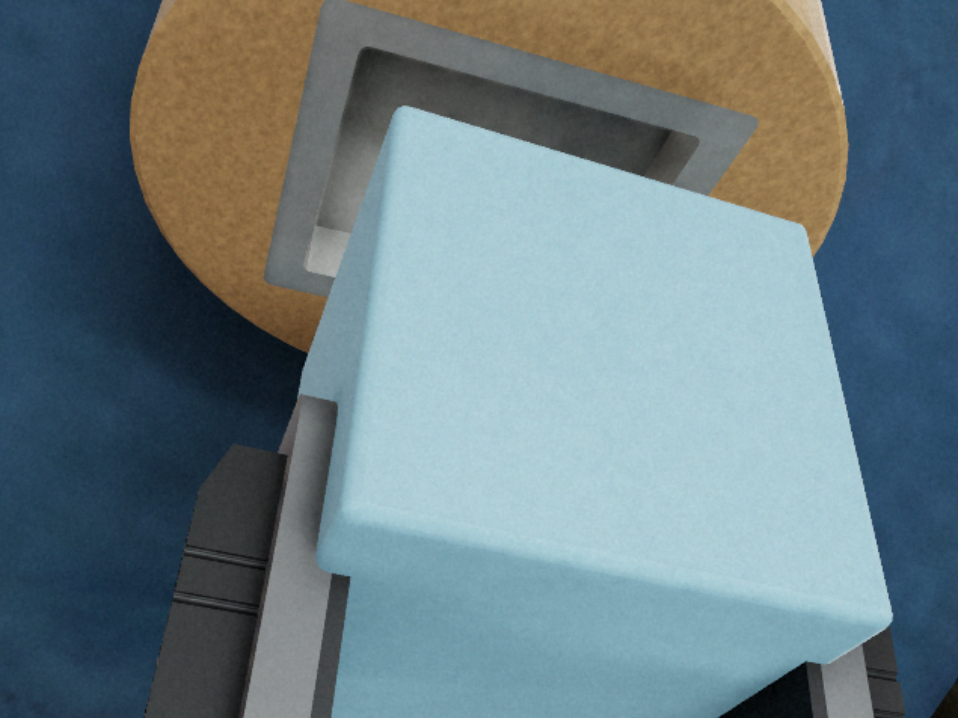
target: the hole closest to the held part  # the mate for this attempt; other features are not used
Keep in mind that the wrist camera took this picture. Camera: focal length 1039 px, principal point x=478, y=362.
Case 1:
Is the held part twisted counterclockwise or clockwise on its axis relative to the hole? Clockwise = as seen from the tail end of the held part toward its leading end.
clockwise
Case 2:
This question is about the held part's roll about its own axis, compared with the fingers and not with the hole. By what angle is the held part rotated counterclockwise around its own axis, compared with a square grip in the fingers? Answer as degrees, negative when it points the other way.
-0.2
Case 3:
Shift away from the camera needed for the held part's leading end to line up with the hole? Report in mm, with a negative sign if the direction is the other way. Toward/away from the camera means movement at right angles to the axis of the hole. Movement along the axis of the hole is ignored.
17.0
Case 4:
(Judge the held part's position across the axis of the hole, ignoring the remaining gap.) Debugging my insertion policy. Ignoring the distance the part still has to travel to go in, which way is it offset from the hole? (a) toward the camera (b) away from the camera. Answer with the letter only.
a
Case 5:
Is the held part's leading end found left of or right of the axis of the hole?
right
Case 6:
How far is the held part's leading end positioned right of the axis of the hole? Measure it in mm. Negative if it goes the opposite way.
7.3
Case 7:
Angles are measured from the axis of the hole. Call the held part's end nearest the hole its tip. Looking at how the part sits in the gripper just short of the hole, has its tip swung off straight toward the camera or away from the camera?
Its tip has swung 3.9° away from the camera.
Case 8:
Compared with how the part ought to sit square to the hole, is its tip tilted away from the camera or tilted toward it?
Away from the camera
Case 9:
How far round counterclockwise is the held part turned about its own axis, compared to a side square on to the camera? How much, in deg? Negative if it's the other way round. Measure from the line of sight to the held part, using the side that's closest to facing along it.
-21.2
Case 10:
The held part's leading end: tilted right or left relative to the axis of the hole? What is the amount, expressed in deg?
0.7° left
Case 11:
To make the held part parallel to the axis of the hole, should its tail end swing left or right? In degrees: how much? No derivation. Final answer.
0.7° left
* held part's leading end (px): x=531, y=302
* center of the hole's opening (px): x=484, y=210
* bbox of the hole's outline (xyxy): [301, 44, 703, 331]
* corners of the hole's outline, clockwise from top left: x=360, y=44, x=703, y=138, x=575, y=331, x=301, y=269
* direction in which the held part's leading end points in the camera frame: [0.04, -0.78, 0.62]
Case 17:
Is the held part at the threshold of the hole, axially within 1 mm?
no
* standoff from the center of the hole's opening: 31.4 mm
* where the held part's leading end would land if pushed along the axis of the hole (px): x=536, y=132
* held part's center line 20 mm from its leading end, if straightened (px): x=528, y=436
